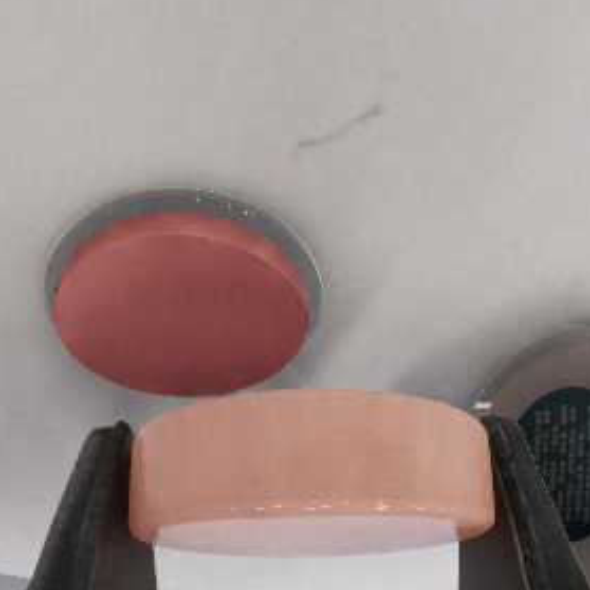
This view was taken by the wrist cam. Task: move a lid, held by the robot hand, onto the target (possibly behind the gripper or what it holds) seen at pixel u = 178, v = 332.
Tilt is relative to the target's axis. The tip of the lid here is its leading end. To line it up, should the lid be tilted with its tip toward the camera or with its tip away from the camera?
Tilt it 8° with its tip away from the camera.
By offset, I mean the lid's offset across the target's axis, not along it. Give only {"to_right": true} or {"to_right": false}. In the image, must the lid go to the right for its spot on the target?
{"to_right": false}
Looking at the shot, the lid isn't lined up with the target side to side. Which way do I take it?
Left
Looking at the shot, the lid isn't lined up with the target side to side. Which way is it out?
Right
